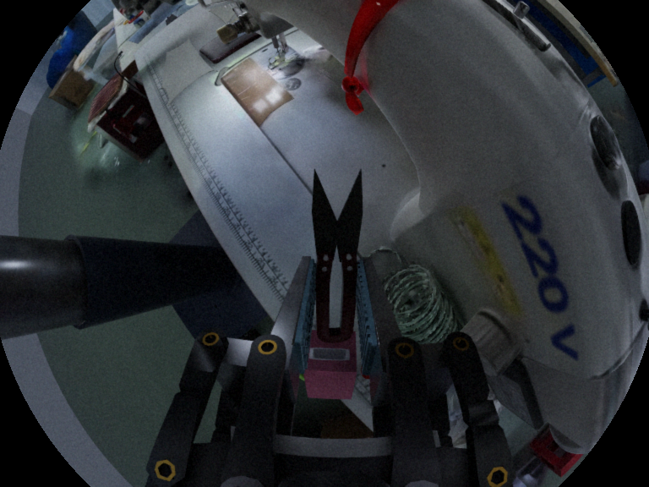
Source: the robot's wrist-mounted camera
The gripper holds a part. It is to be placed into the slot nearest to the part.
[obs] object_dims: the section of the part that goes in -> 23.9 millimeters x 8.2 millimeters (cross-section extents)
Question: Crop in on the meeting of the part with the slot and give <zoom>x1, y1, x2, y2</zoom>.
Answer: <zoom>250, 200, 440, 390</zoom>
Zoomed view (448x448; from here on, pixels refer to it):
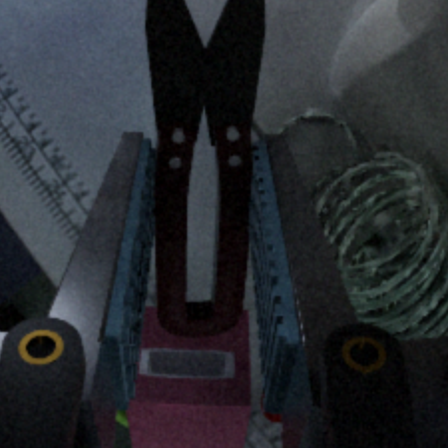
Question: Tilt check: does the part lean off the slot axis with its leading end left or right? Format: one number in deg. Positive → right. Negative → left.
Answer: 0
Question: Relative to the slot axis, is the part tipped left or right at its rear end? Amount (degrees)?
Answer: 0 deg
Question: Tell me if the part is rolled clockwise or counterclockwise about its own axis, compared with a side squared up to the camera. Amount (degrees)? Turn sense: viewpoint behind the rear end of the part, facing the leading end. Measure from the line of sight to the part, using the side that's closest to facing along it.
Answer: counterclockwise, 6 deg
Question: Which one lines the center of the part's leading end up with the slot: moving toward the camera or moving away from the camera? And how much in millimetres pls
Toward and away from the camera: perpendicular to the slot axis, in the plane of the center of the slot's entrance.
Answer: away, 0.1 mm
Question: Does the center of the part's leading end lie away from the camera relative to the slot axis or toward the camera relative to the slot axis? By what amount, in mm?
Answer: toward, 0.1 mm
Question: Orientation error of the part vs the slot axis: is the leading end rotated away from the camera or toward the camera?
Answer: toward
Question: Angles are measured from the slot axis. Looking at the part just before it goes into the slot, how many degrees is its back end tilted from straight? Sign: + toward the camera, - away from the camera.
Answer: -4°
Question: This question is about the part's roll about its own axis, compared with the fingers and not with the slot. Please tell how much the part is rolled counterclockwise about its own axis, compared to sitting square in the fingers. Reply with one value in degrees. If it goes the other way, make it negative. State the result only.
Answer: 6
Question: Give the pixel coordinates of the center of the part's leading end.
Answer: (198, 328)
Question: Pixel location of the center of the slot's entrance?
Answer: (187, 363)
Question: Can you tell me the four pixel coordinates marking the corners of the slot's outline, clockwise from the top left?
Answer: (149, 350), (226, 353), (226, 376), (146, 373)
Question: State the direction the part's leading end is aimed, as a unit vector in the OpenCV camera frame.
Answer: [0.00, 0.91, 0.42]
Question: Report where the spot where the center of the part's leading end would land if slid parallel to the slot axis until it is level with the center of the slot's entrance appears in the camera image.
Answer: (197, 364)
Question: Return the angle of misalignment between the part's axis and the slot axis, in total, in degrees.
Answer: 4 deg
